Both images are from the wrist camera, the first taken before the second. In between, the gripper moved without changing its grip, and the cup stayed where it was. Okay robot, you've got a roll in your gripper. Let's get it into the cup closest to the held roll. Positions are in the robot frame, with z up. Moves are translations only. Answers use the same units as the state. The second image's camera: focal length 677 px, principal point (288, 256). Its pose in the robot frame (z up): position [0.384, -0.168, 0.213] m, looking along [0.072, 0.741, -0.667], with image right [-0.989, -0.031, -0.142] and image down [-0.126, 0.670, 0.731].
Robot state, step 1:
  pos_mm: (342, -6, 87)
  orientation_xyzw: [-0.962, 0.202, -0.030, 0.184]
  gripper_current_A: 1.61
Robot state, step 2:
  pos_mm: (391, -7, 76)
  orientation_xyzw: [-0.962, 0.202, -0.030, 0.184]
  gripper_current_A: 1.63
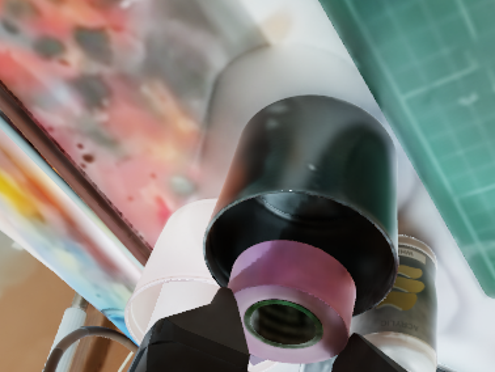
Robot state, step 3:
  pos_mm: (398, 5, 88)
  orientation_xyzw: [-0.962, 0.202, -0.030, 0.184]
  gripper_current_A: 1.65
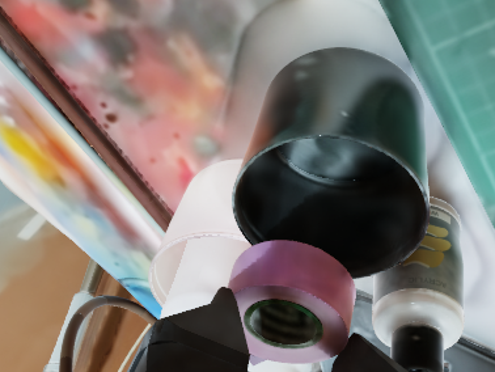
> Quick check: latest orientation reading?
[-0.962, 0.202, -0.030, 0.184]
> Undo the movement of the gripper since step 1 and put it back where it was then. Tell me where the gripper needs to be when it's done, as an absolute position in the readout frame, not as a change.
(342, -6, 87)
